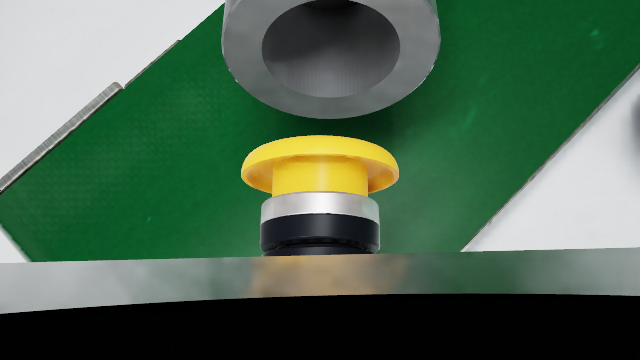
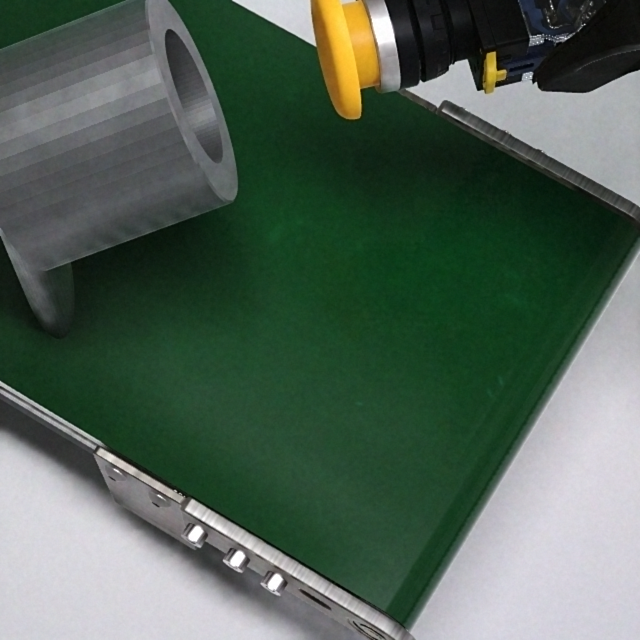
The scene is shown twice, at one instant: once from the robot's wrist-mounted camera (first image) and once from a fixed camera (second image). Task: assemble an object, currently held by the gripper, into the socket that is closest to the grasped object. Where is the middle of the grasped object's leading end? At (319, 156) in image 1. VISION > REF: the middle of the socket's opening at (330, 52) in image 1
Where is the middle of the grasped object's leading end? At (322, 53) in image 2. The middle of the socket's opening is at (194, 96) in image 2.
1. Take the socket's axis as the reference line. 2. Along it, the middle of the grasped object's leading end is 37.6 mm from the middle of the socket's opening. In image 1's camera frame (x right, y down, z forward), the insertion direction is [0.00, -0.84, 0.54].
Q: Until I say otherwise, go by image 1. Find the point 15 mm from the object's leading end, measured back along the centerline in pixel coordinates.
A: (319, 216)

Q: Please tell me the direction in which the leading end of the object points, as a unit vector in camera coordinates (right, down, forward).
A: [0.00, -0.96, 0.30]

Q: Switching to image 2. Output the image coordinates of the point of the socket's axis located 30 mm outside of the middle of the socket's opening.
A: (296, 57)

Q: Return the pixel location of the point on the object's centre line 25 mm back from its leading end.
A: (413, 32)

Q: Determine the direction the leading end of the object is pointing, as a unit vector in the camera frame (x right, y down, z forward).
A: [-0.97, 0.24, -0.07]

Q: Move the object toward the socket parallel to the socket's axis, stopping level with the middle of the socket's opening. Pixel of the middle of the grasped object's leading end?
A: (193, 102)

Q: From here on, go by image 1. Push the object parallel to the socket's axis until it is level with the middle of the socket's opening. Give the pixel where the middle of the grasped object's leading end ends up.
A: (319, 44)

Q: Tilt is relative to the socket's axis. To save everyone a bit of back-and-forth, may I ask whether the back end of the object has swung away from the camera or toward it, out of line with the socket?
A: Away

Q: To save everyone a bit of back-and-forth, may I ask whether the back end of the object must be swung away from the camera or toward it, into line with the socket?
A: Toward

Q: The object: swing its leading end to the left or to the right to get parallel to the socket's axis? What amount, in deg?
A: 0°

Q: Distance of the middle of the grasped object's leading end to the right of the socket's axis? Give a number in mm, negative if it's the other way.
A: -3

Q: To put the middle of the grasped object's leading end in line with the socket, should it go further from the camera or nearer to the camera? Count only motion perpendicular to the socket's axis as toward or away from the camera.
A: Further

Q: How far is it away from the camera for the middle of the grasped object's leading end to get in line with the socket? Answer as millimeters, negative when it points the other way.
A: 3

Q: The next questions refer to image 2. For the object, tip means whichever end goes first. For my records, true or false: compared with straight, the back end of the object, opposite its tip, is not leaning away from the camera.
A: False

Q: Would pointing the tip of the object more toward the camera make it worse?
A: Yes

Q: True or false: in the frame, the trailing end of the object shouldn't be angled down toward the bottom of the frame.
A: True

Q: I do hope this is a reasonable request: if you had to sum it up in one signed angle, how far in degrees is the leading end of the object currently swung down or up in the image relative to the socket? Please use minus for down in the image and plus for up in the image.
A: +7°
